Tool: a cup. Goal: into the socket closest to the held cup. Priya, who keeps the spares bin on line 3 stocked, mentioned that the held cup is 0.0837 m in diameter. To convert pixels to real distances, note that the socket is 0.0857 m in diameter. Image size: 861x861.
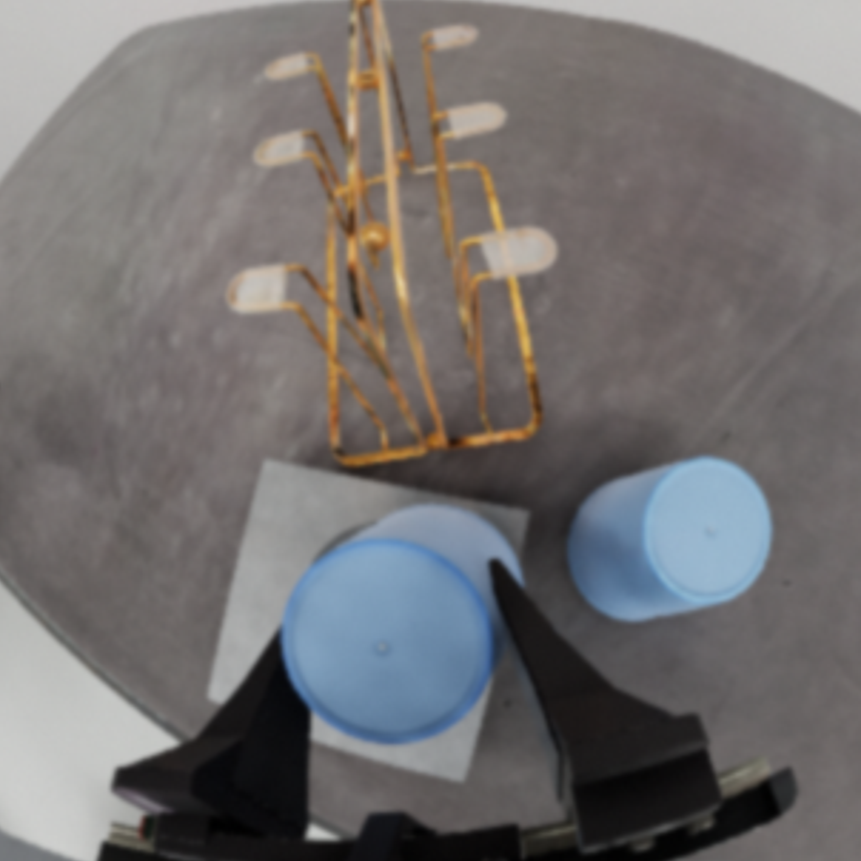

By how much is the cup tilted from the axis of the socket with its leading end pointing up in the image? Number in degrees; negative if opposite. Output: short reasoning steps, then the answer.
Leading end at (431, 594)
50 mm back along its center line: (415, 611)
If it were straight, that would be at (414, 598)
The difference has a component of 12.9 px down in the image
At about 2.7 px/mm, that's 12.9 / 2.7 = 4.8 mm
Its rear end leans asin(4.8 / 50) = 6° that way, so its leading end points up in the image
=> 6
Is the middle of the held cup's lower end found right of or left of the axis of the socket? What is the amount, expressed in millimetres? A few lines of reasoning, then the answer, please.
Leading end at (431, 594), socket at (383, 608)
Gap along the axis ≈ 8.0 mm
Pushed straight in, it lands at (433, 593)
Its miss has a component of 50.5 px right
Scale that way ≈ 2.07 px/mm
Offset = 50.5 / 2.07 = 24.4 mm
=> 24.4 mm right
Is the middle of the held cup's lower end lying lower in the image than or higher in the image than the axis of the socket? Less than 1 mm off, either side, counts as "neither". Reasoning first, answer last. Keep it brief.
Leading end at (431, 594), socket at (383, 608)
Gap along the axis ≈ 8.0 mm
Pushed straight in, it lands at (433, 593)
Its miss has a component of 14.7 px up in the image
Scale that way ≈ 2.05 px/mm
Offset = 14.7 / 2.05 = 7.2 mm
=> Higher
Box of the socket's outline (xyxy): [300, 521, 472, 693]
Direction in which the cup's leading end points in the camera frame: [0.18, 0.20, 0.96]
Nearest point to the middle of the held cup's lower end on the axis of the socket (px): (379, 609)
